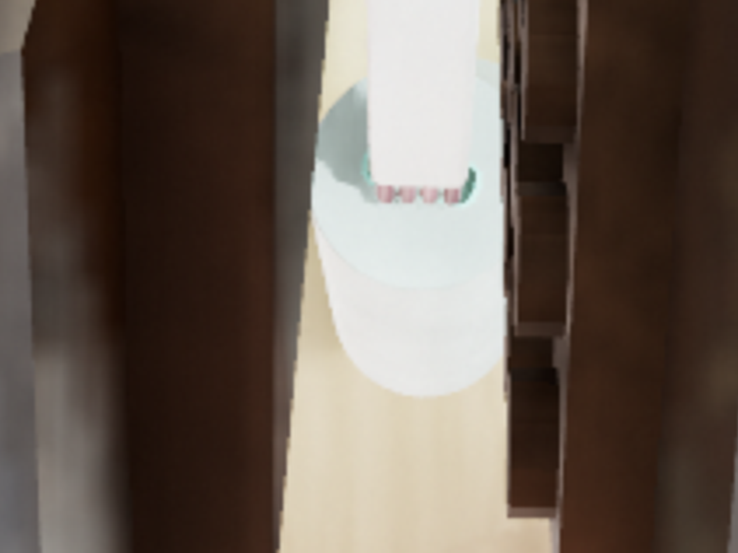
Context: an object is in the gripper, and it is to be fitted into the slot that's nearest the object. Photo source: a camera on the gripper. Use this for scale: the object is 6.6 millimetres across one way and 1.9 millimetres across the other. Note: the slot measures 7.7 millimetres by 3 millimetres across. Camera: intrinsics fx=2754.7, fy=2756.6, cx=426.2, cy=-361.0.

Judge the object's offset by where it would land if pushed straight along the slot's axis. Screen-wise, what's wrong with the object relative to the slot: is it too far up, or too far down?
It's too far down on the screen.

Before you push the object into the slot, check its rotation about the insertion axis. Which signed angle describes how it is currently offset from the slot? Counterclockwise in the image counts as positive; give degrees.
+13°

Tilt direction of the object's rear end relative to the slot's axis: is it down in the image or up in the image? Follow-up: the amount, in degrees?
up, 7°

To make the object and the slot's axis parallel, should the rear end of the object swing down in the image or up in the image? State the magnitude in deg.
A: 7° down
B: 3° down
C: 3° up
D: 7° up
A
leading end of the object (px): (418, 196)
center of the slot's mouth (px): (421, 173)
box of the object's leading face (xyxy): [376, 186, 461, 205]
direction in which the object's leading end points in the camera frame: [-0.01, 0.50, 0.87]

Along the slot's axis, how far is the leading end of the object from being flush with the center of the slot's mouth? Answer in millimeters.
Hard to tell when looking along the axis: about 0 to 9 mm. A side view would help.
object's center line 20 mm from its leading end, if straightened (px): (416, 129)
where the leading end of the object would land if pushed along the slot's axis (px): (419, 203)
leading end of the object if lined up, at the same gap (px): (421, 165)
